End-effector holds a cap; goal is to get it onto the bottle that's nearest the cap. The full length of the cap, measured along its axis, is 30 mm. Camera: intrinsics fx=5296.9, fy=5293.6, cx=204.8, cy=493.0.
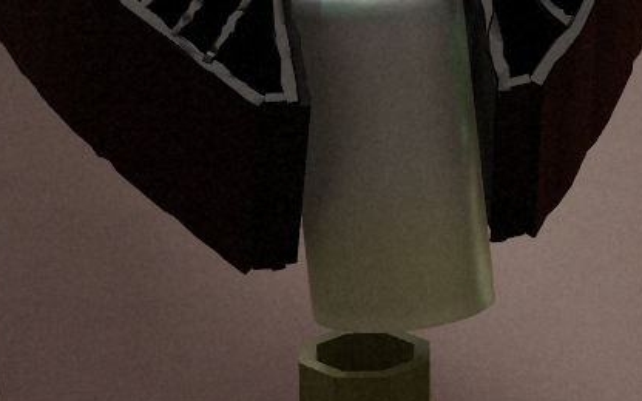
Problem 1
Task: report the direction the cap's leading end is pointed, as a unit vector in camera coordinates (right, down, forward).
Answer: [0.12, 0.95, 0.30]
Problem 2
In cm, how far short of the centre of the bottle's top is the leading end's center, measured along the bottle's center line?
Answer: 0.4 cm
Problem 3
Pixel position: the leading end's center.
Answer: (403, 306)
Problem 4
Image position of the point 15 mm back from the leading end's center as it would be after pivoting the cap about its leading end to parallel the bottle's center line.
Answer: (400, 146)
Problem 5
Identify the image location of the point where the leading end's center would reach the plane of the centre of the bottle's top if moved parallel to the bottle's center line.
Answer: (404, 350)
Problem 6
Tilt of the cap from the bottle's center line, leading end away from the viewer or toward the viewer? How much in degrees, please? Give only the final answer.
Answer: 6° toward
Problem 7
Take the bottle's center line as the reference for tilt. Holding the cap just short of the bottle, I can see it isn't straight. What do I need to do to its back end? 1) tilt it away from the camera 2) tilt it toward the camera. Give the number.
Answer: 2
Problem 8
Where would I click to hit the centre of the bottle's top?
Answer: (365, 352)
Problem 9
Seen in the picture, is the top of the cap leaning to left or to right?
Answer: left
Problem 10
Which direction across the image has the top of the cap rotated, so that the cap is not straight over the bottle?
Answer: Left
